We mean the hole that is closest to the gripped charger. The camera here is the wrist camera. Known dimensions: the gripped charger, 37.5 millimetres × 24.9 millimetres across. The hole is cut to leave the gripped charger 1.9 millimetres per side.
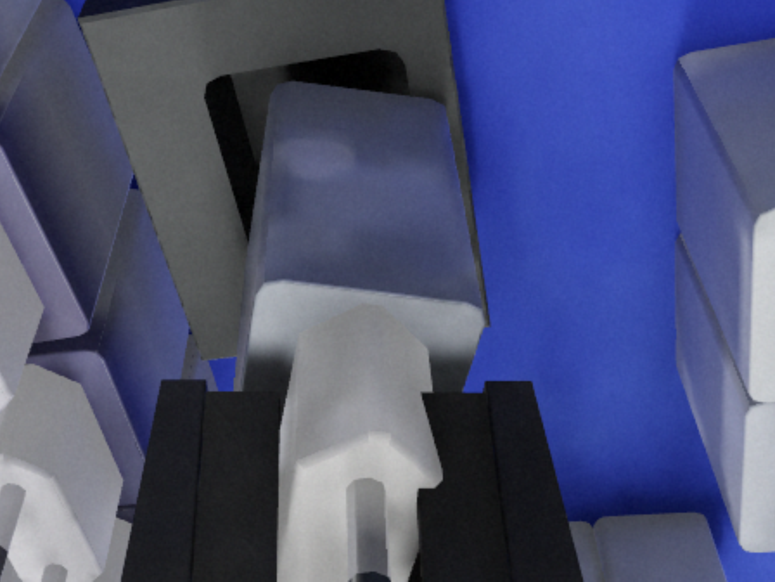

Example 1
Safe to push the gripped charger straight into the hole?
No. Turn the gripped charger 20° counterclockwise, as seen from its tail end. Move the gripped charger 2.0 mm left. Then push it straight in.
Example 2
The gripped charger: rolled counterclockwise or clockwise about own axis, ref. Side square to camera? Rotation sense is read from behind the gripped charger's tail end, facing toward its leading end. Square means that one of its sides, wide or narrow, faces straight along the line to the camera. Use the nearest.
Clockwise
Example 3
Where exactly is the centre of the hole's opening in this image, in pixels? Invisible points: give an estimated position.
[326, 181]
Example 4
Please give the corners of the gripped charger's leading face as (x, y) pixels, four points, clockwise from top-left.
[272, 75], [451, 98], [398, 299], [242, 280]
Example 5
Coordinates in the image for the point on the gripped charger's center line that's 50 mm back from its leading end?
[346, 467]
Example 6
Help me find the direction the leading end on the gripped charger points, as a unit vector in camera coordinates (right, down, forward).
[0.05, -0.57, 0.82]
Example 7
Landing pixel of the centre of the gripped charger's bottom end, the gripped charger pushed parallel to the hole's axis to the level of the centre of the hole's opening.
[340, 188]
